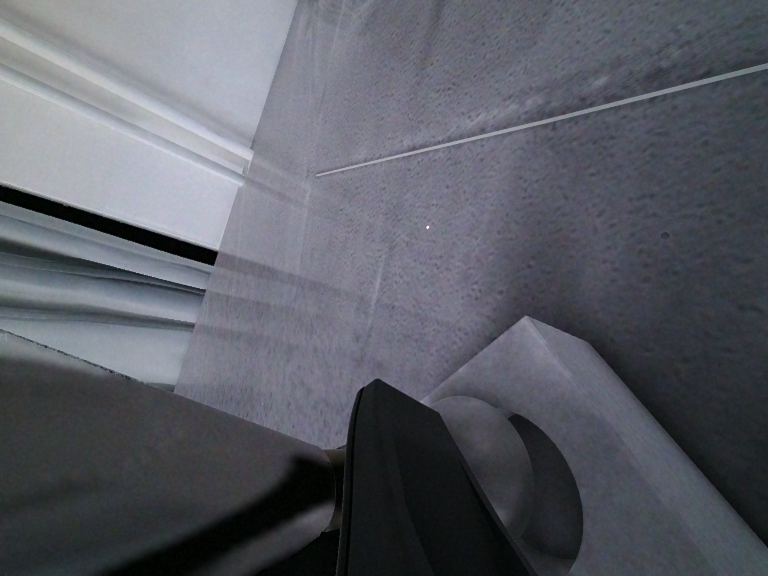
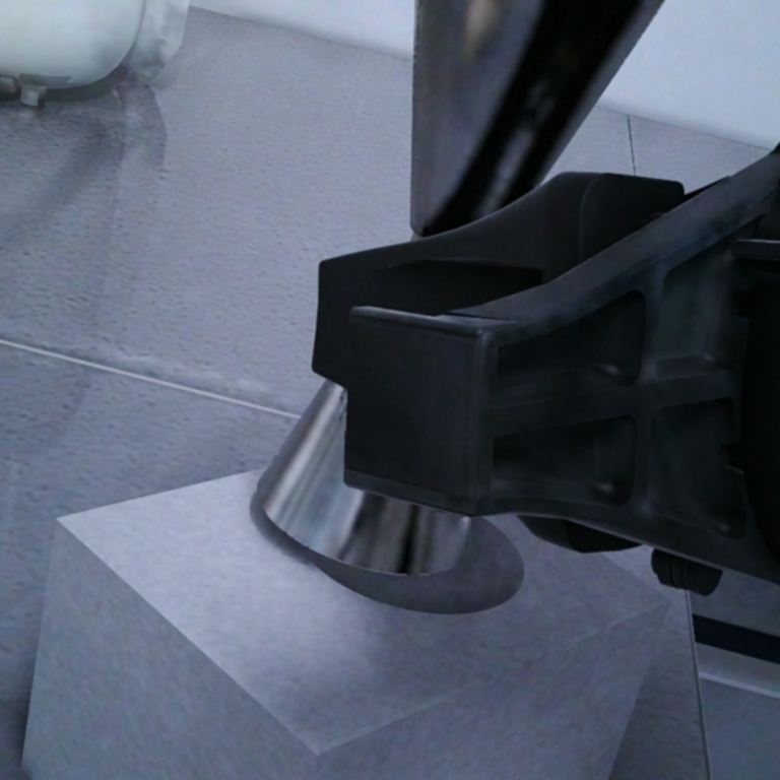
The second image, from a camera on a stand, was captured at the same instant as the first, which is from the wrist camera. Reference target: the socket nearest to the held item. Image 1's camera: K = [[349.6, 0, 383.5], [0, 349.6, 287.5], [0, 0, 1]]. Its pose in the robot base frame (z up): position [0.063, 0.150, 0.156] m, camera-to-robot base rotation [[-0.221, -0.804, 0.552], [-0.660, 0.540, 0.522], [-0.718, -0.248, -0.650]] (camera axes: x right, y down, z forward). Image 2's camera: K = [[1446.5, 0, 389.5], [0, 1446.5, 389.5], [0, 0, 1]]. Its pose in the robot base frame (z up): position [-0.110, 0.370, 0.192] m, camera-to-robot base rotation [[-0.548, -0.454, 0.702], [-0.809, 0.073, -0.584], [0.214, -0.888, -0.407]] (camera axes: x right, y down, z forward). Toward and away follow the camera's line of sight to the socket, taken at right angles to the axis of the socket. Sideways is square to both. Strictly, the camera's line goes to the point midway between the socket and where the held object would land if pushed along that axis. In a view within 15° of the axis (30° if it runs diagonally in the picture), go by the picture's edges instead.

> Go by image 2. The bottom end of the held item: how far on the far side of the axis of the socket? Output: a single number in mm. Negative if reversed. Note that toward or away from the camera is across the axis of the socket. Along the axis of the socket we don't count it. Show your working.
Image 2: leading end at (364, 514), socket at (410, 545)
Image 1: leading end at (462, 469), socket at (496, 490)
Let g be the gap along the axis, d the offset away from image 2's camera, and s the offset to the right in image 2
s ≈ -9.8 mm
In image 2 it looks 3.3 mm out along the axis: 0.87 g + 0.5 d + 0.01 s = 3.3
In image 1 it looks 7.5 mm out along the axis: 0.52 g - 0.55 d - 0.66 s = 7.5
Solving: g = 3.2 mm, d = 1.2 mm
=> 1.2
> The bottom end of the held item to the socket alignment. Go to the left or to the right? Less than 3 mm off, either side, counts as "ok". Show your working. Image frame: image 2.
Leading end at (364, 514), socket at (410, 545)
Gap along the axis ≈ 3.3 mm
Pushed straight in, it lands at (360, 529)
Its miss has a component of 52.3 px to the left
Scale that way ≈ 5.33 px/mm
Offset = 52.3 / 5.33 = 9.8 mm
=> right
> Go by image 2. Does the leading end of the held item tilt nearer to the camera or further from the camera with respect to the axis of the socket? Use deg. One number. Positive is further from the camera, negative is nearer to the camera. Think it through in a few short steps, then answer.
Leading end at (364, 514)
50 mm back along its center line: (442, 268)
If it were straight, that would be at (423, 268)
The difference has a component of 4.9 px further from the camera
At about 1.88 px/mm, that's 4.9 / 1.88 = 2.6 mm
Its back end leans asin(2.6 / 50) = 3° that way, so its leading end points nearer to the camera
=> -3
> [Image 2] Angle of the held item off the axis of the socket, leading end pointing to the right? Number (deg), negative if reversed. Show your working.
Leading end at (364, 514)
50 mm back along its center line: (442, 268)
If it were straight, that would be at (423, 268)
The difference has a component of 18.2 px to the right
At about 5.75 px/mm, that's 18.2 / 5.75 = 3.2 mm
Its back end leans asin(3.2 / 50) = 4° that way, so its leading end points to the left
=> -4
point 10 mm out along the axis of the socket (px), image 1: (477, 495)
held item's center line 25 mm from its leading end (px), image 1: (410, 476)
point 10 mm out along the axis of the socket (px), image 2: (422, 499)
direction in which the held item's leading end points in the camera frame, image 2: [-0.28, 0.89, 0.36]
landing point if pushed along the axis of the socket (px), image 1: (468, 468)
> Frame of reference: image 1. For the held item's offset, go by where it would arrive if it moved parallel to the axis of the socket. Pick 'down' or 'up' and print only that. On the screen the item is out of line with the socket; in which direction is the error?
up
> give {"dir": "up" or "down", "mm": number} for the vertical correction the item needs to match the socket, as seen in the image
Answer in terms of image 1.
{"dir": "down", "mm": 6.8}
